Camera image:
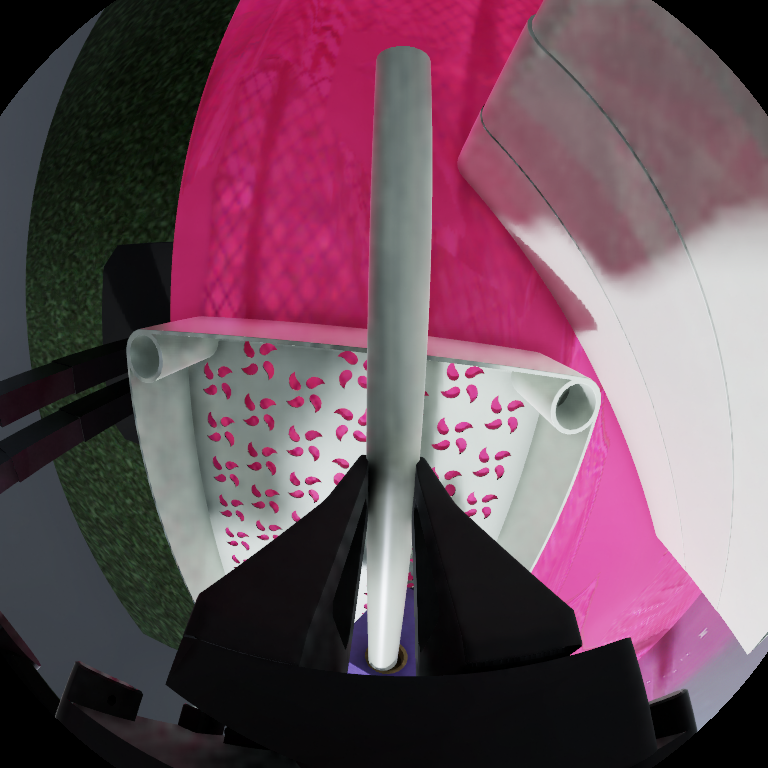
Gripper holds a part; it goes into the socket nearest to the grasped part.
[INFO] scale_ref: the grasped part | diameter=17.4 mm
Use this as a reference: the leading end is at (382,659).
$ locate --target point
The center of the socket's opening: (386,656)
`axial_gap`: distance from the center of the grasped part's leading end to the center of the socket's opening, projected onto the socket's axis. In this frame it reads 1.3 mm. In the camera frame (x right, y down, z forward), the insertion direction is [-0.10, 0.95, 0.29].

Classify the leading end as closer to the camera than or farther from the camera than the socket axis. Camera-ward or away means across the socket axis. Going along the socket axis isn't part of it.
closer
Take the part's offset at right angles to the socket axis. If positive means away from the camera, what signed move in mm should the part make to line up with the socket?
+3.3 mm
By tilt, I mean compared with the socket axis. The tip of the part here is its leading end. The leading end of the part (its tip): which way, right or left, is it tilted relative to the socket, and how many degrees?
Right, 5°
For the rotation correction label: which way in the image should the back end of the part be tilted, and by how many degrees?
Right, 5°
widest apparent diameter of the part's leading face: 29 px
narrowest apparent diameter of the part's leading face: 23 px
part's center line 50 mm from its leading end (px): (385,620)
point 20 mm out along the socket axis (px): (390,643)
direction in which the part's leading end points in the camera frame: [-0.02, 0.96, 0.28]
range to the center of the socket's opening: 22.5 cm
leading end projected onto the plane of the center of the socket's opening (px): (382,659)
